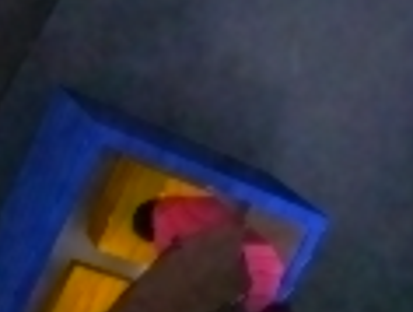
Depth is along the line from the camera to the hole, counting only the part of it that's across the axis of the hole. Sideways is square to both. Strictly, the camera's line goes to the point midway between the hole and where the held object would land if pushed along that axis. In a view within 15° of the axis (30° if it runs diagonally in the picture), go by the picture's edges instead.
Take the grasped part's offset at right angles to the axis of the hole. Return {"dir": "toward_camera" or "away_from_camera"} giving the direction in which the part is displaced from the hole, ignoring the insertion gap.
{"dir": "toward_camera"}
